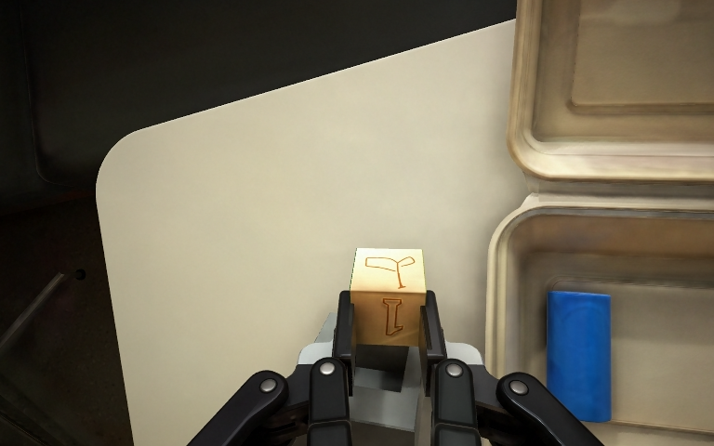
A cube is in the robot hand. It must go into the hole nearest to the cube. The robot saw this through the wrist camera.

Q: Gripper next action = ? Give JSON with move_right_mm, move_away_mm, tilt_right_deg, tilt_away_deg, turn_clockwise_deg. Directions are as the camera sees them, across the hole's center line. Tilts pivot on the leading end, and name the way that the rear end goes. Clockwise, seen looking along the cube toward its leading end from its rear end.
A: {"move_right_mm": -7.5, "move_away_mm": -3.1, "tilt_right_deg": 0, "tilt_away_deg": 8, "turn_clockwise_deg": 8}
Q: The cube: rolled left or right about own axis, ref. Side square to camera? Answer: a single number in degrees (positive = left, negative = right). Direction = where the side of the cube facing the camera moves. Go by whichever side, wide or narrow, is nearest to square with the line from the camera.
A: 2
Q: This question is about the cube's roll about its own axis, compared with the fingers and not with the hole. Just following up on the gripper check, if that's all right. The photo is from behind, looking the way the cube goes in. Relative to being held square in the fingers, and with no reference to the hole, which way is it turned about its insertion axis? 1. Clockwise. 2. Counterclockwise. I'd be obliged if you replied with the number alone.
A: 1
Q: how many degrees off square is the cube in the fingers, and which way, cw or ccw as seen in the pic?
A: 3° cw
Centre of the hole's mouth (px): (372, 362)
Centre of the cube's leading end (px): (388, 320)
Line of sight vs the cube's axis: 46°
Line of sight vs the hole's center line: 49°
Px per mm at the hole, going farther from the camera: 1.5
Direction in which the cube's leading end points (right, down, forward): [0.04, 0.87, 0.50]
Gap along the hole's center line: 21.3 mm
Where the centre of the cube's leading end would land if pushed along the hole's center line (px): (388, 358)
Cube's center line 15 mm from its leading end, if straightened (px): (388, 292)
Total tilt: 8°
